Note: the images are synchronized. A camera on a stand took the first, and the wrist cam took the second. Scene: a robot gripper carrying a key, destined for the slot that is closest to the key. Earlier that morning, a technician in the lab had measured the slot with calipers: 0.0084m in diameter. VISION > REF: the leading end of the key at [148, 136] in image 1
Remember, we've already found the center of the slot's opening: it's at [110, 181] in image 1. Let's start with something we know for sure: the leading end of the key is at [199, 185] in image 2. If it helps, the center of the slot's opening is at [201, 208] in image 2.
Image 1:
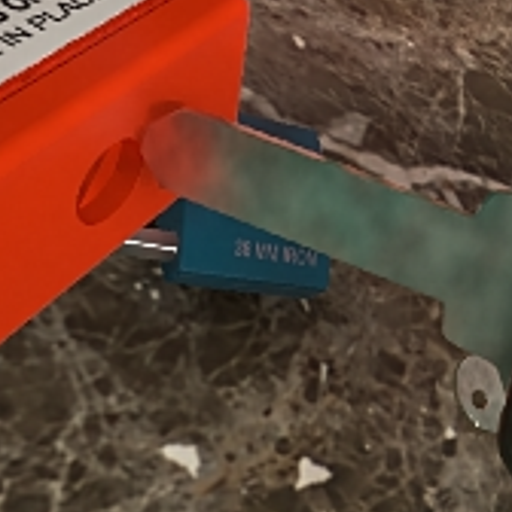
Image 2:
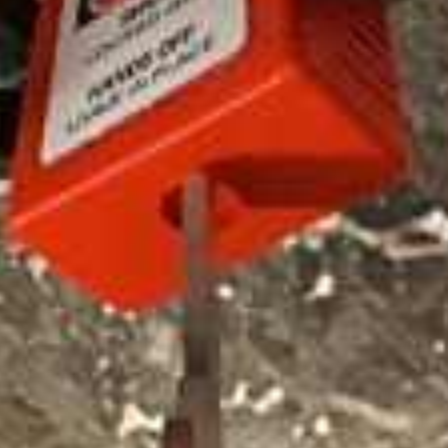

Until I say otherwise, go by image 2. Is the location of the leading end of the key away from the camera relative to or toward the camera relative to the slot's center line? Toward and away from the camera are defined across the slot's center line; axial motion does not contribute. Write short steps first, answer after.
Image 2: leading end at [199, 185], slot at [201, 208]
Image 1: leading end at [148, 136], slot at [110, 181]
Let g be the gap along the axis, d the offset away from image 2's camera, and s the offset to the right in image 2
s ≈ -0.2 mm
In image 2 it looks -2.3 mm out along the axis: 0.76 g + 0.65 d = -2.3
In image 1 it looks -4.9 mm across the axis (down is positive): 0.98 d - 0.18 s = -4.9
Solving: g = 1.3 mm, d = -5.0 mm
=> toward
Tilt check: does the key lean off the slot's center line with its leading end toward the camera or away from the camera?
away
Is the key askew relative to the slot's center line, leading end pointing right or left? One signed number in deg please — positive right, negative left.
-1
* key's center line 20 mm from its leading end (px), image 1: [361, 218]
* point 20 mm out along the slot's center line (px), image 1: [305, 295]
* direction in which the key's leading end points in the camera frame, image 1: [-0.91, -0.34, 0.21]
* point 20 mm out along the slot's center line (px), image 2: [198, 373]
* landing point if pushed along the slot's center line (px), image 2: [200, 175]
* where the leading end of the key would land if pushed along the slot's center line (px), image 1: [136, 129]
